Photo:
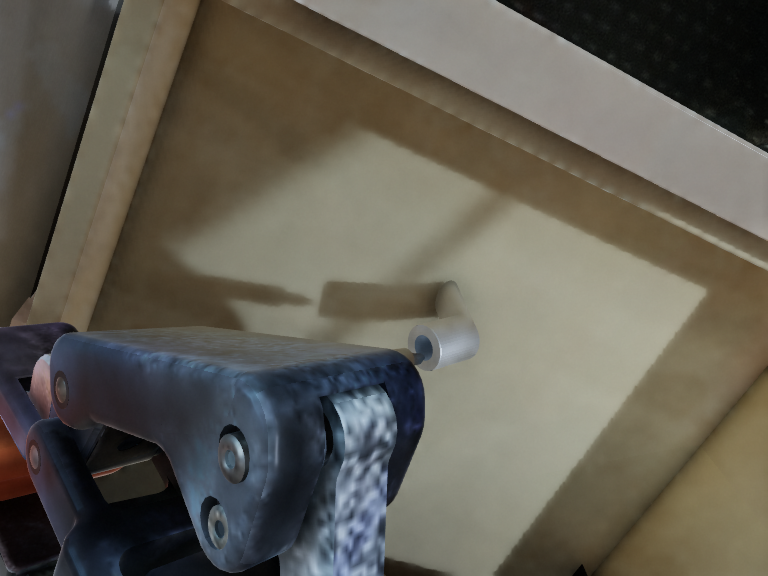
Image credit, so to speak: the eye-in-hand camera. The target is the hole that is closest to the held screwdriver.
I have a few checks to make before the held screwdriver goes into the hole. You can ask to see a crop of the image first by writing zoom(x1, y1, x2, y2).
zoom(380, 300, 480, 400)
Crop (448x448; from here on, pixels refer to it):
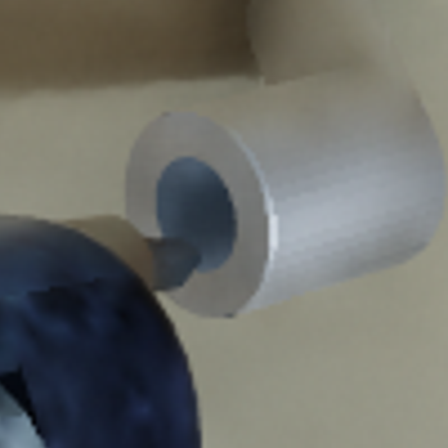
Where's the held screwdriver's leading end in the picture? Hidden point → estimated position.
(197, 255)
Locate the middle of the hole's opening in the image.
(195, 214)
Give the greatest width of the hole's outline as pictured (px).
118 px
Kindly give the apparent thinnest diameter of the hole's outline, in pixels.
77 px
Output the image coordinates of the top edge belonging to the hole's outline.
(179, 158)
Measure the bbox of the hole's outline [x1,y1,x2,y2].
[155, 157, 236, 272]
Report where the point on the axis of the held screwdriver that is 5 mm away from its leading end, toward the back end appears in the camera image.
(160, 261)
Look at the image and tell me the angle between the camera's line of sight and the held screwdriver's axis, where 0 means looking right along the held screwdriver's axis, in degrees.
40 degrees
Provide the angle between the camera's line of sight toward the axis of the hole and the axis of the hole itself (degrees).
48 degrees
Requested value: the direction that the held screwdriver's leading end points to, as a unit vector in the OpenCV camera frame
[0.67, -0.03, 0.74]
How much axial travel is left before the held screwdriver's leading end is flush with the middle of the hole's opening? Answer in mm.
2.1 mm
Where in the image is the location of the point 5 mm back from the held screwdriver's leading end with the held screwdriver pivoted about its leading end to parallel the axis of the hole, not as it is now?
(155, 267)
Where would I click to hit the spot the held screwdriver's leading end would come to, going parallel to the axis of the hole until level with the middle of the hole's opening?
(215, 250)
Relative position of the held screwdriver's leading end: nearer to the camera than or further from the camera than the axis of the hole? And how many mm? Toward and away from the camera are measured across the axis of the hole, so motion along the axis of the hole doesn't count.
Nearer, 1.3 mm
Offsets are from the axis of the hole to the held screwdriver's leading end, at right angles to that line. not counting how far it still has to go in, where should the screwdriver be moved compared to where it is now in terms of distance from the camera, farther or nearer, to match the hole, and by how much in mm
farther, 1.3 mm
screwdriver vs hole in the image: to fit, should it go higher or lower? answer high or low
high
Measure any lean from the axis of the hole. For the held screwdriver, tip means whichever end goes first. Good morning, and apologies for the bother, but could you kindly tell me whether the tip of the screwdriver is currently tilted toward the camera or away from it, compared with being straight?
Away
